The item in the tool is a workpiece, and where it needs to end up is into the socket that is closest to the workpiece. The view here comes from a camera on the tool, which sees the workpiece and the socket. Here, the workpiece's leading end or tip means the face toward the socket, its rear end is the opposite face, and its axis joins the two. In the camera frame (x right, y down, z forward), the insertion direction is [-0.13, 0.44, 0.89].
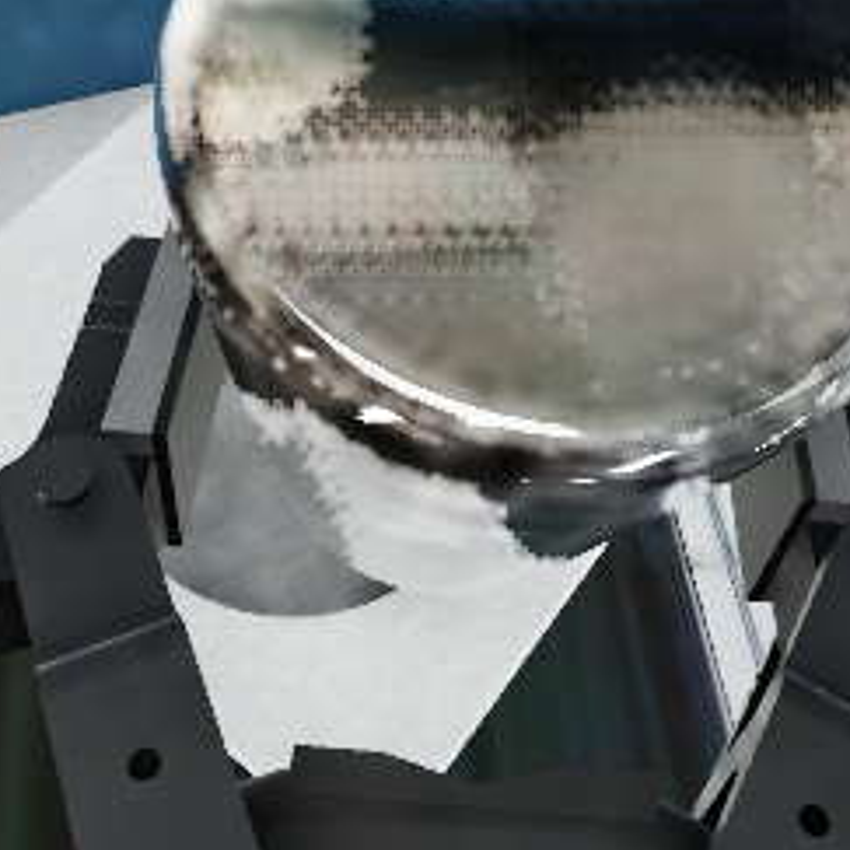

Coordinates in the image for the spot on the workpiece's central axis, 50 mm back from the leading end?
[500, 259]

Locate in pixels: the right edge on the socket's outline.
[505, 437]

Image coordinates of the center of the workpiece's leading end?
[452, 400]

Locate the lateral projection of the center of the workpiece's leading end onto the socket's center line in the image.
[303, 367]

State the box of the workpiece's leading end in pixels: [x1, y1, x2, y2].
[260, 230, 635, 596]

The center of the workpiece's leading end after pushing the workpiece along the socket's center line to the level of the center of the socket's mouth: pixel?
[440, 433]

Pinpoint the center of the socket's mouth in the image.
[303, 403]

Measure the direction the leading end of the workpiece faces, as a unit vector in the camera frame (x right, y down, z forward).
[-0.13, 0.44, 0.89]

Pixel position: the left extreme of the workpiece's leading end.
[263, 369]

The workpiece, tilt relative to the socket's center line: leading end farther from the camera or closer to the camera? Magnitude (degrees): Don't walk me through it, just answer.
0°
